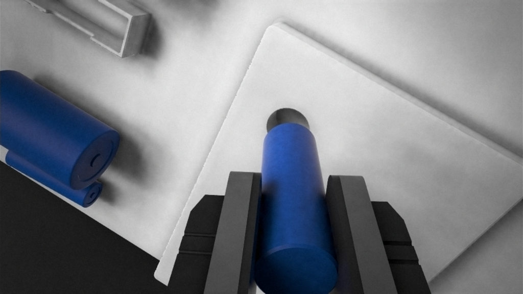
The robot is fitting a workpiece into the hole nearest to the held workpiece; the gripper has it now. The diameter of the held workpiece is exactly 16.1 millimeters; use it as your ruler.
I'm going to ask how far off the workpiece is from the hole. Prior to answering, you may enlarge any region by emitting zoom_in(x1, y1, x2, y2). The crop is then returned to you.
zoom_in(170, 34, 430, 294)
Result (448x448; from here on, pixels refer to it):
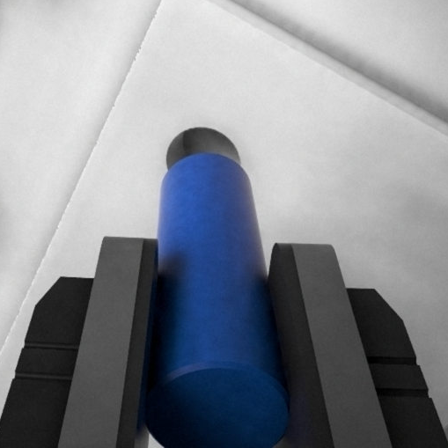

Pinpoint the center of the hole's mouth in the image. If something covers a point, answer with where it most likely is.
(202, 164)

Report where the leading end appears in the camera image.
(205, 192)

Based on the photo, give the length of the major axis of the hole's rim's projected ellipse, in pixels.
76 px

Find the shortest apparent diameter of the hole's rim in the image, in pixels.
67 px

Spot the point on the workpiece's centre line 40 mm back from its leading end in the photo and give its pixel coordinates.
(214, 357)

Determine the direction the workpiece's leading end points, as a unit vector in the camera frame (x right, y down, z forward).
[0.04, -0.50, 0.87]

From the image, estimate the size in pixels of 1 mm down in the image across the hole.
4.2

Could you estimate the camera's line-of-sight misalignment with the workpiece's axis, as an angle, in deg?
30°

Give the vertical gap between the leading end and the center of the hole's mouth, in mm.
28 mm

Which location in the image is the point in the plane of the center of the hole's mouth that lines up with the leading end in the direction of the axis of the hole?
(236, 140)

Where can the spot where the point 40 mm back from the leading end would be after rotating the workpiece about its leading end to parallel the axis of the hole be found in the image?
(128, 324)

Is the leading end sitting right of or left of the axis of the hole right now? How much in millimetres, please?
right, 7 mm

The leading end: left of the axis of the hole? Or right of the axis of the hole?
right

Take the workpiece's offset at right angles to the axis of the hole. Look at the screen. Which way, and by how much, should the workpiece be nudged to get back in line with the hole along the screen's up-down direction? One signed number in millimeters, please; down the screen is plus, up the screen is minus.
+6 mm

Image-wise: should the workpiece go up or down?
Down

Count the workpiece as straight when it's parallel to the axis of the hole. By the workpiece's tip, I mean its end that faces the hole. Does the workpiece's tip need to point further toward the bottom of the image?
Yes

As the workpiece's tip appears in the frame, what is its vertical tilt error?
Tip tilted up

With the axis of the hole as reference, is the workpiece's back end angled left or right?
right

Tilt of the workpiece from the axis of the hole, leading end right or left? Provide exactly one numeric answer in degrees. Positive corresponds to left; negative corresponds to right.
15
